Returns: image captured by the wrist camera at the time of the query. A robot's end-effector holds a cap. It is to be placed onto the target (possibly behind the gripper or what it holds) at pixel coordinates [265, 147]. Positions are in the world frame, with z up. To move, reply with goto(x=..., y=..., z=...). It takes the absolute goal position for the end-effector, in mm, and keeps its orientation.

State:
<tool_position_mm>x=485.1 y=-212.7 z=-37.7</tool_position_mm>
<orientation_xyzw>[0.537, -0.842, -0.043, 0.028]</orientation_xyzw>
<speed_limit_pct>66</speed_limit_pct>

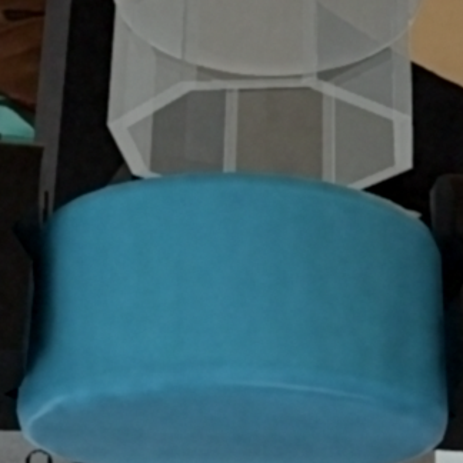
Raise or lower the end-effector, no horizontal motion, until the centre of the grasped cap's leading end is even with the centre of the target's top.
goto(x=485.1, y=-212.7, z=-47.6)
